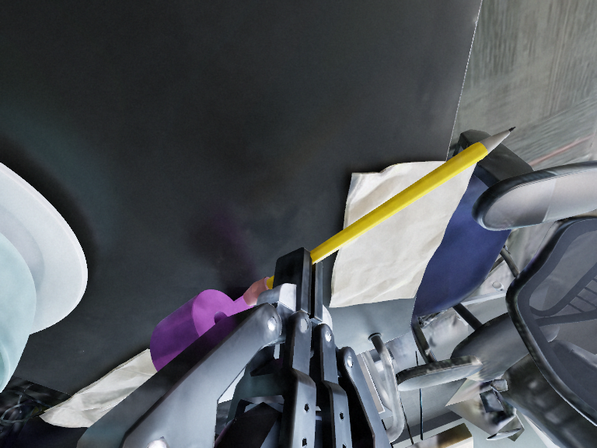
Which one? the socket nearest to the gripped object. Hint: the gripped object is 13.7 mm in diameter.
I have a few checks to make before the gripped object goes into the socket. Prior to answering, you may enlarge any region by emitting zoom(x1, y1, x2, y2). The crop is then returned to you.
zoom(180, 240, 300, 360)
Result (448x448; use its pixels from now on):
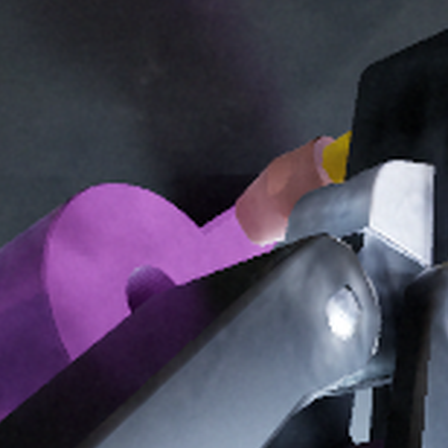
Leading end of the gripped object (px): [245, 225]
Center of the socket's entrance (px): [157, 304]
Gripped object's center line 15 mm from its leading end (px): [306, 186]
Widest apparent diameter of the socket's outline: 84 px
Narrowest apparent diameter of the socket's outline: 54 px
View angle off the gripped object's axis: 50°
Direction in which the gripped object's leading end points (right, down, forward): [-0.76, 0.55, 0.36]
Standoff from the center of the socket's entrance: 23 mm
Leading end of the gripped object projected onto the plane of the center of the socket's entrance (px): [148, 291]
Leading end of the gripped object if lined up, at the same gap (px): [255, 238]
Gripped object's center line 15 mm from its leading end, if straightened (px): [311, 180]
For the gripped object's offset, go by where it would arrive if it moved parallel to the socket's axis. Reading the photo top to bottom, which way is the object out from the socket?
Toward the top
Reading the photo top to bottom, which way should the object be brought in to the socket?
Toward the bottom
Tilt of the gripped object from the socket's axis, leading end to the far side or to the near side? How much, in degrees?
9° to the far side
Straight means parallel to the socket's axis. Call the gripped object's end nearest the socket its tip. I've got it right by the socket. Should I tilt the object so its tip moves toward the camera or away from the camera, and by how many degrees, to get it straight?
Tip toward the camera, 9°
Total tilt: 9°
